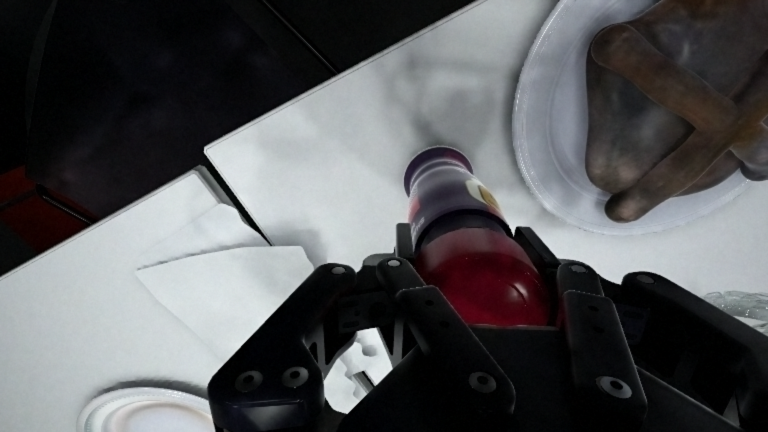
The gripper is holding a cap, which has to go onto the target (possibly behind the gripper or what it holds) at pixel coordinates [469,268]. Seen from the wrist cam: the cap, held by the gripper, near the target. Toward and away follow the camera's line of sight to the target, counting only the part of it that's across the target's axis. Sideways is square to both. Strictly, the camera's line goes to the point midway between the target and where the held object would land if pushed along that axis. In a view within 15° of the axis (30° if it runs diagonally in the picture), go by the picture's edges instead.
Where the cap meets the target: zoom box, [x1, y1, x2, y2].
[370, 150, 580, 360]
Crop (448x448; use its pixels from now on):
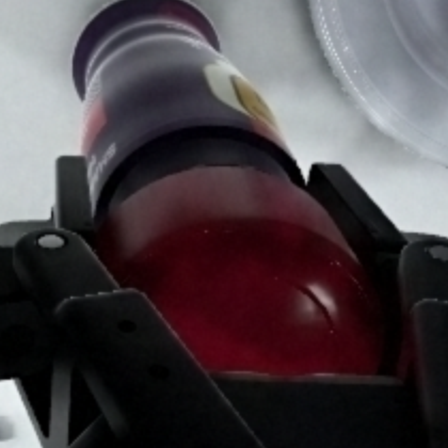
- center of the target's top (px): (211, 251)
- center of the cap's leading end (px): (212, 286)
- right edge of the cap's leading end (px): (344, 247)
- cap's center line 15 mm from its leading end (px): (227, 333)
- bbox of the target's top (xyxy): [111, 163, 312, 329]
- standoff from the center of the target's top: 13.8 mm
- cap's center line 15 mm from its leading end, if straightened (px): (229, 339)
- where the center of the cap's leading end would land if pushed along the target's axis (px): (198, 244)
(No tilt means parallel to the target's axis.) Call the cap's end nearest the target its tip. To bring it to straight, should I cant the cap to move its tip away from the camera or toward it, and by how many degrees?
Tip toward the camera, 5°
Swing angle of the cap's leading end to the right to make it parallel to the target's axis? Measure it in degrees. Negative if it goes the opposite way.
0
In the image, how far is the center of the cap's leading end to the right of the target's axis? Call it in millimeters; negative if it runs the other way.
-2.1
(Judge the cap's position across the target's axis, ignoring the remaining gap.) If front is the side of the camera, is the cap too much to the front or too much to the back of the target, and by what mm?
Too much to the front, 2.6 mm.
